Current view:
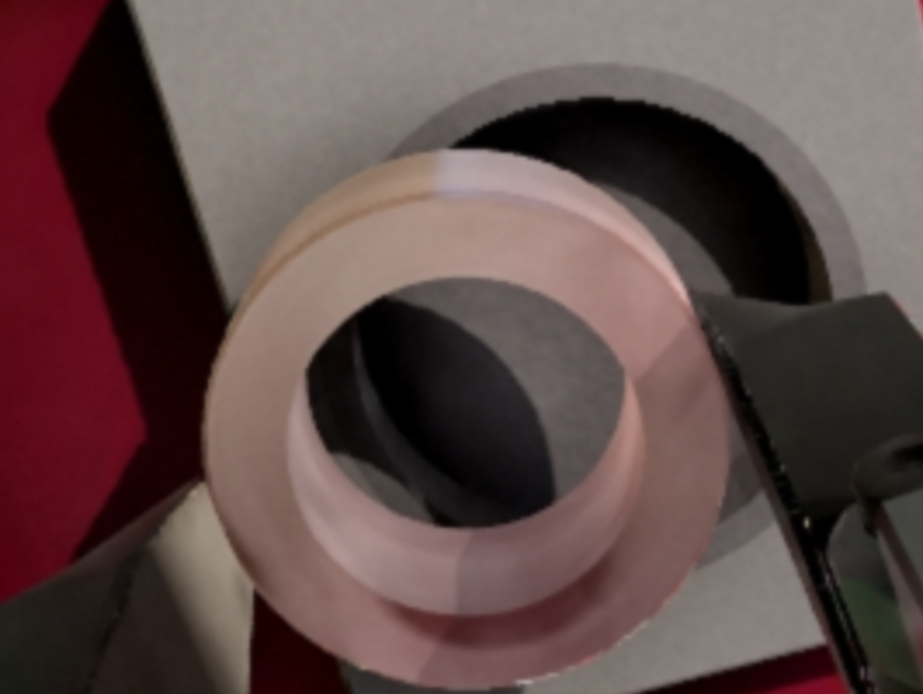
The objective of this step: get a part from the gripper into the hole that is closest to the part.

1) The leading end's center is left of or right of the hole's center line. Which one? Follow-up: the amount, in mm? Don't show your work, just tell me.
Left, 12 mm
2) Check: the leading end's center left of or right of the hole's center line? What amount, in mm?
Left, 12 mm
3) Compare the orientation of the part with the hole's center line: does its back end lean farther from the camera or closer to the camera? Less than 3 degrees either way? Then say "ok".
ok
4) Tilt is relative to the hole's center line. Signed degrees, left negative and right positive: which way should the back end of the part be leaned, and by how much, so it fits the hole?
+2°
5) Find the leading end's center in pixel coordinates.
x=465, y=379
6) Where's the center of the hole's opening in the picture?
x=593, y=335
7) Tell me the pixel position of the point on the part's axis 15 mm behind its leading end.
x=464, y=441
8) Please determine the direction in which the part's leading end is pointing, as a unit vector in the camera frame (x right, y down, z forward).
[0.03, -0.20, 0.98]
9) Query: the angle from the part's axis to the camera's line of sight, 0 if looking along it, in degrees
19 degrees
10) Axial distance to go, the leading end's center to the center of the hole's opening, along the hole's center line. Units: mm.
10 mm
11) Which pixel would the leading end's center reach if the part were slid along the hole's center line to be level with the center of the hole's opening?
x=462, y=345
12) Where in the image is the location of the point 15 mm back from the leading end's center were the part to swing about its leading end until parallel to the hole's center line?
x=471, y=442
